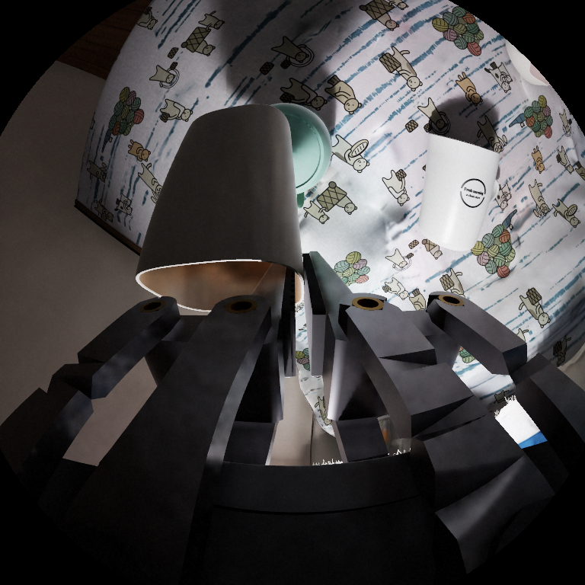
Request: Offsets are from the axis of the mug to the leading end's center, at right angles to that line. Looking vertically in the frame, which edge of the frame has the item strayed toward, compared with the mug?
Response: The top edge

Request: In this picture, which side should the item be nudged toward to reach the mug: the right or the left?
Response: It should be nudged toward the right.

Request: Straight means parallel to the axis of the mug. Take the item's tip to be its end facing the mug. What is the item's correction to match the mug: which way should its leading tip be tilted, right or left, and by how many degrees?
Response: Right, 7 degrees

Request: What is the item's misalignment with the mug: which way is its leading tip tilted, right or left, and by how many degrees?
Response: Left, 7 degrees

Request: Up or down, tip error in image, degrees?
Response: Up 31°
